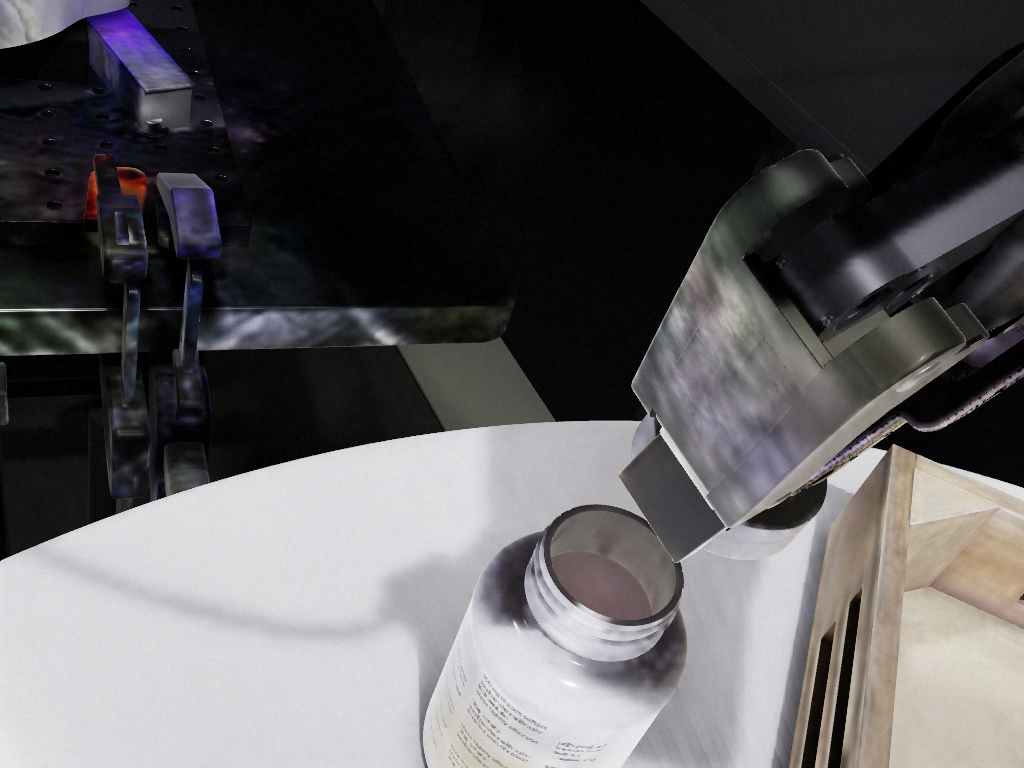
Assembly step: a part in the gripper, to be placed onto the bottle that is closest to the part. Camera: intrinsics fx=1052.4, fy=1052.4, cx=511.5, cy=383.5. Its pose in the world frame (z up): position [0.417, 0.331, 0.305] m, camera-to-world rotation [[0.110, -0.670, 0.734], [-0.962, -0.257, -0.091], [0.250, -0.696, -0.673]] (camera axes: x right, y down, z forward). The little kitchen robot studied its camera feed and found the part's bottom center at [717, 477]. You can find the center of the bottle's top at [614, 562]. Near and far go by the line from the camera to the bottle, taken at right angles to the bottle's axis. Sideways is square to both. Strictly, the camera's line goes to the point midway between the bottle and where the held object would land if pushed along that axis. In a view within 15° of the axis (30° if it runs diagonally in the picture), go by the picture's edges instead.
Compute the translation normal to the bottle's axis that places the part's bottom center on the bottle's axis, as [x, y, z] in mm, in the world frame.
[0.7, 11.0, 0.0]
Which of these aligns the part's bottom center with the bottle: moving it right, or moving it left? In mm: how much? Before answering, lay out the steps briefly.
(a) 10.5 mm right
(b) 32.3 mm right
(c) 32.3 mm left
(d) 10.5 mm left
Bottom at [717, 477], bottle at [614, 562]
Gap along the axis ≈ 36.4 mm
Pushed straight on, it lands at [658, 575]
Its miss has a component of 45.3 px right
Scale that way ≈ 4.32 px/mm
Offset = 45.3 / 4.32 = 10.5 mm
Final answer: d
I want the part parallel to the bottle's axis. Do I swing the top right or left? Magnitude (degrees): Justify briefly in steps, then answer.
Bottom at [717, 477]
10 mm back along its center line: [739, 450]
If it were straight, that would be at [735, 446]
The difference has a component of 5.2 px right
At about 4.97 px/mm, that's 5.2 / 4.97 = 1.0 mm
Its top leans asin(1.0 / 10) = 6° that way, so its bottom points left
Final answer: Left, 6°
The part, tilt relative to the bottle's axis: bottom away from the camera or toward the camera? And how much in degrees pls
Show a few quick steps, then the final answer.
If it were straight, the part would be seen about 48° from end-on
It's seen about 46° from end-on
Its top leans 48 - 46 = 2° toward the camera, so its bottom points away from the camera
Final answer: Away, 2°
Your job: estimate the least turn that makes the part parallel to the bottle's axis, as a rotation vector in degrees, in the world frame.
[-5, 5, 0]
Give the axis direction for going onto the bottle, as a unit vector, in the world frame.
[0.00, 0.00, -1.00]
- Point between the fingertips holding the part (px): [724, 479]
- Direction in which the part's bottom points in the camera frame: [-0.32, 0.62, 0.72]
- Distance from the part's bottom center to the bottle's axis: 11.0 mm
